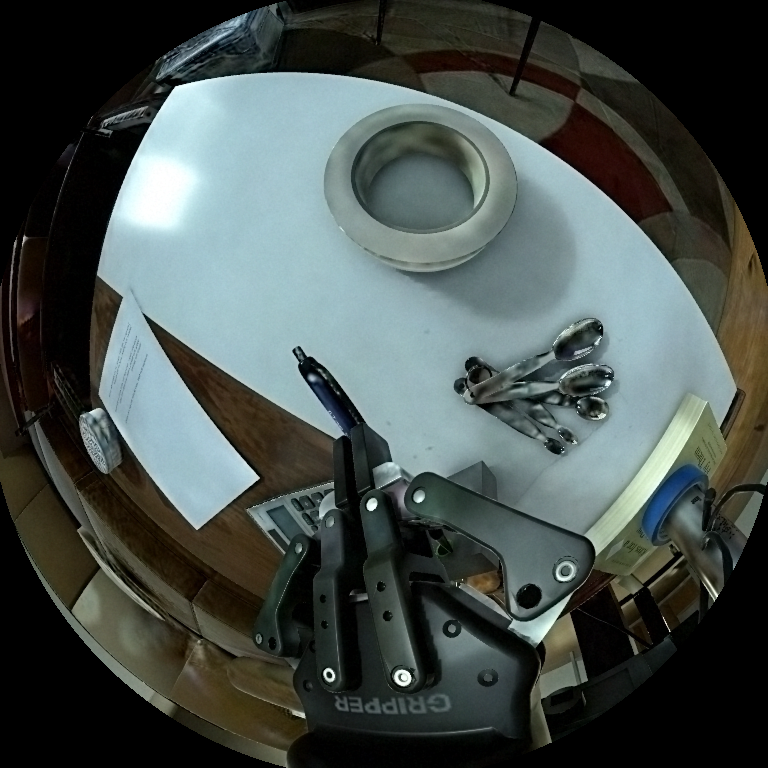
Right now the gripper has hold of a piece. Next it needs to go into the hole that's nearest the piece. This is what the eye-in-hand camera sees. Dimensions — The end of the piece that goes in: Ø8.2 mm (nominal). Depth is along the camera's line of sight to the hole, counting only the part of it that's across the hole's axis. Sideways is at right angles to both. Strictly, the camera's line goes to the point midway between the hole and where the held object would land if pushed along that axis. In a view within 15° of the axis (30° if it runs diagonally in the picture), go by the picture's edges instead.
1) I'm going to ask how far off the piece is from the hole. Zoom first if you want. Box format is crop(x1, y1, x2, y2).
crop(390, 490, 490, 590)
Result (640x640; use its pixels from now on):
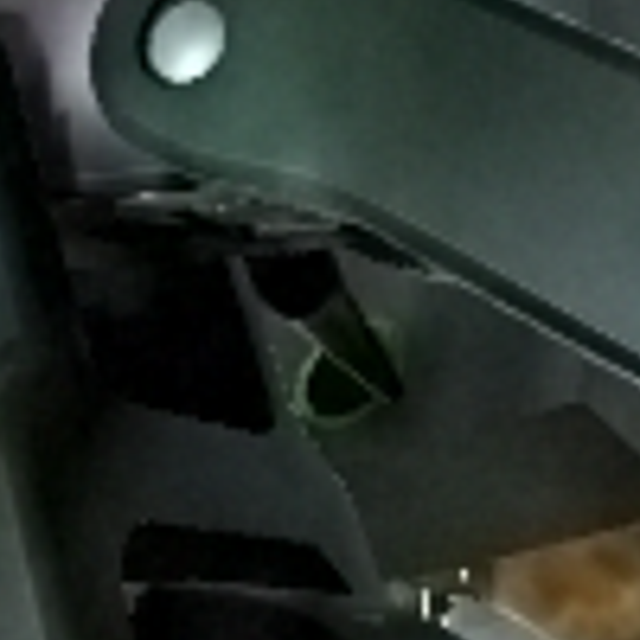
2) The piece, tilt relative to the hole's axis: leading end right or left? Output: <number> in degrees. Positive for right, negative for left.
-6
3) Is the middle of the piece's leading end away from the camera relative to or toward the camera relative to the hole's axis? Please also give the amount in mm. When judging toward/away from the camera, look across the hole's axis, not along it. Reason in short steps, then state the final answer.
Leading end at (398, 397), hole at (350, 372)
Gap along the axis ≈ 0.1 mm
Pushed straight in, it lands at (399, 398)
Its miss has a component of 53.5 px toward the camera
Scale that way ≈ 6.8 px/mm
Offset = 53.5 / 6.8 = 7.9 mm
Answer: toward, 7.9 mm
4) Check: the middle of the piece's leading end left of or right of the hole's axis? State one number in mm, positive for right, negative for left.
1.2
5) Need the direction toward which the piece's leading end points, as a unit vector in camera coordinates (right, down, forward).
[0.58, 0.81, 0.05]
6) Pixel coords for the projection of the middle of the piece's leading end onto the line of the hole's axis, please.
(349, 371)
